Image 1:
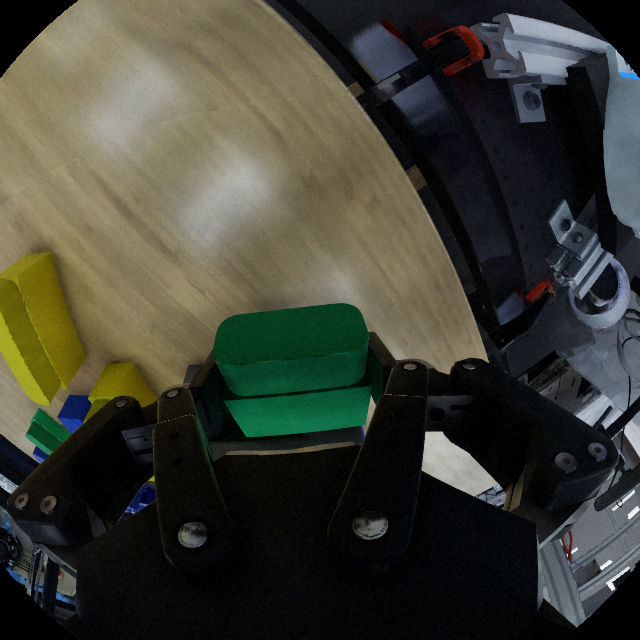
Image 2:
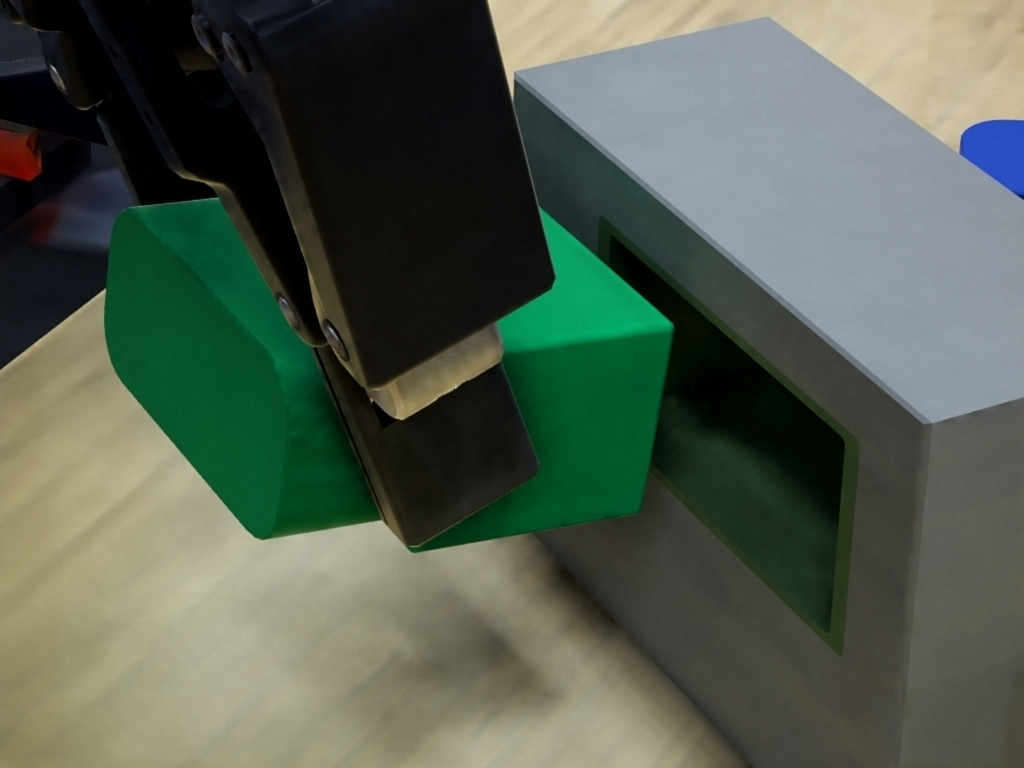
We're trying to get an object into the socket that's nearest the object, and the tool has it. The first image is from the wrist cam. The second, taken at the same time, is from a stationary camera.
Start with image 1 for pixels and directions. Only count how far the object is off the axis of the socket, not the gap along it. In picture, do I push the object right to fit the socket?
No

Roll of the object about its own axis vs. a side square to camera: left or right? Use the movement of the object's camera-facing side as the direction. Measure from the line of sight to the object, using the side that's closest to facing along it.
Left

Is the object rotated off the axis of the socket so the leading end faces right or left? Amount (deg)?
3° right

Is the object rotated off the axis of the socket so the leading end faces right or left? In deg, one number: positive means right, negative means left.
+3

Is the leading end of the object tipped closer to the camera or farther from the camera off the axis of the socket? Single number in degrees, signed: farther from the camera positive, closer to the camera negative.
+7

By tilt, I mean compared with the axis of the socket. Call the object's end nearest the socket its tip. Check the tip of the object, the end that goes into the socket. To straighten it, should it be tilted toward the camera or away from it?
Toward the camera

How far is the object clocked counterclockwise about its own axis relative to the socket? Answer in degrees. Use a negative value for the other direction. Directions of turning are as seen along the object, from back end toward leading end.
-1
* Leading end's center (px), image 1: (303, 407)
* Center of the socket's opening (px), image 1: (246, 417)
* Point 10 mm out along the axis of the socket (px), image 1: (242, 407)
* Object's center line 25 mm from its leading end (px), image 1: (297, 381)
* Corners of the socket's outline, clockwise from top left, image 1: (200, 399), (299, 392), (303, 436), (191, 441)
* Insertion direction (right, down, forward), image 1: [0.04, 0.82, 0.57]
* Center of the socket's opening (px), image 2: (715, 427)
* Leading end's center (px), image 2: (548, 320)
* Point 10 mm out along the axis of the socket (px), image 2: (655, 444)
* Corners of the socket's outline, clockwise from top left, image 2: (609, 232), (845, 439), (829, 636), (603, 416)
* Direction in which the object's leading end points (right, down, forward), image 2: [0.86, -0.13, 0.49]
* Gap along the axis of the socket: 9 mm
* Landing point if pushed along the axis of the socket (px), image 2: (601, 306)
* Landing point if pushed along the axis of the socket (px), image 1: (304, 416)

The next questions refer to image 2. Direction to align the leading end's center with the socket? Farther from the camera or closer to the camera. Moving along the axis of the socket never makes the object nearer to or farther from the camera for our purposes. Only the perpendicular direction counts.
Closer

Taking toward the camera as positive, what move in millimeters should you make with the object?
26 mm
